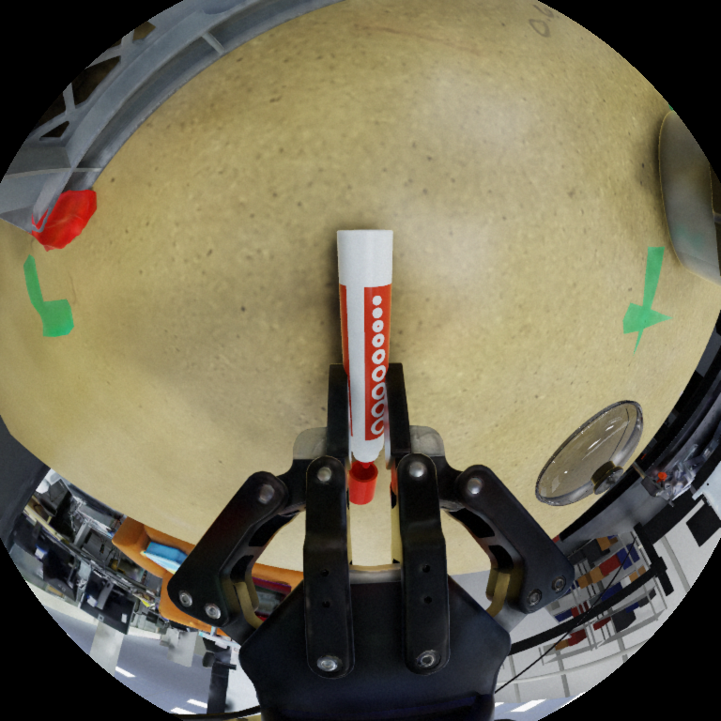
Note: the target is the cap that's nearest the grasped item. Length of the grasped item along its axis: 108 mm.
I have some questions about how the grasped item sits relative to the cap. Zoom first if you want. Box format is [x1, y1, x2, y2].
[310, 420, 440, 550]
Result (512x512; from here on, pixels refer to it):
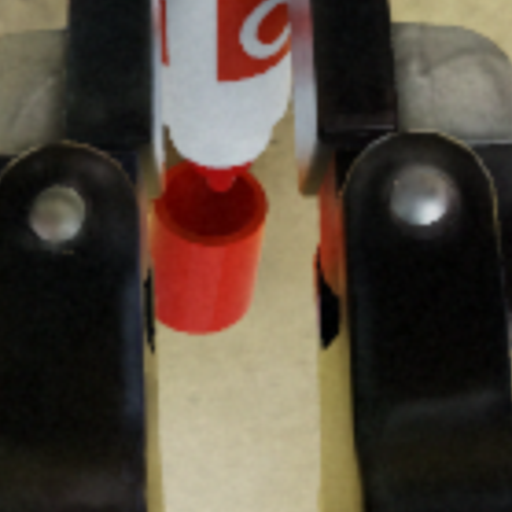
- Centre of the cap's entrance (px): [210, 200]
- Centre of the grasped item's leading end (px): [220, 182]
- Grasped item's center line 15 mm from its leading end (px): [220, 102]
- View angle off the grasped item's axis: 40 degrees
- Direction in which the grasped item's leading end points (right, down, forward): [0.01, 0.89, 0.47]
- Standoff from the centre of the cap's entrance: 13 mm
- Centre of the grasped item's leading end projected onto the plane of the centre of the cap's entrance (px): [210, 239]
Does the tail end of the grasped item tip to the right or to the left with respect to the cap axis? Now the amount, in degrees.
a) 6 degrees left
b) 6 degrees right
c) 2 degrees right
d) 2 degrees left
a
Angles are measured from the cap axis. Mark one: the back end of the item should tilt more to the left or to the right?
right
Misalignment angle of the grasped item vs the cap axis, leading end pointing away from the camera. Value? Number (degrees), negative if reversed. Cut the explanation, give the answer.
-1
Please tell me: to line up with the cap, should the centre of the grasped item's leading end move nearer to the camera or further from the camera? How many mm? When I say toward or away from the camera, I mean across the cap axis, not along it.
7 mm further
